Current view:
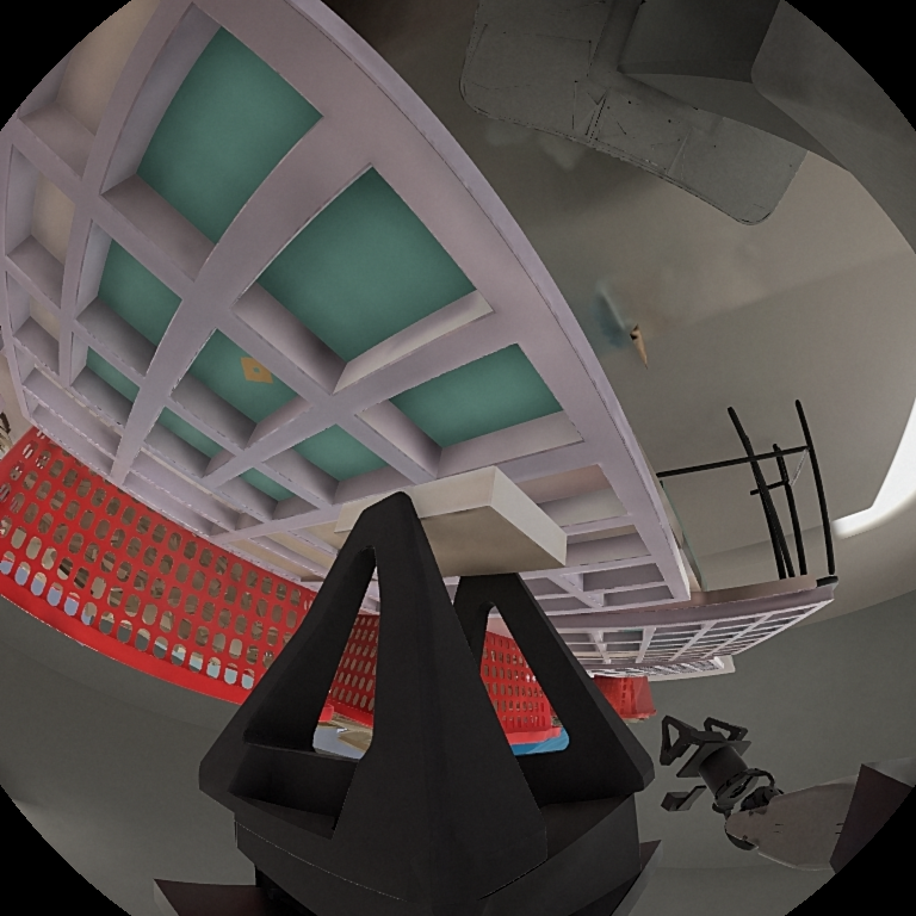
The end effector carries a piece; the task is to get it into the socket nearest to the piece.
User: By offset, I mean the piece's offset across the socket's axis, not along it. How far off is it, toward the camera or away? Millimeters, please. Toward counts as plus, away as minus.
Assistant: -8 mm

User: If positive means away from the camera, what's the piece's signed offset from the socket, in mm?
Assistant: +8 mm
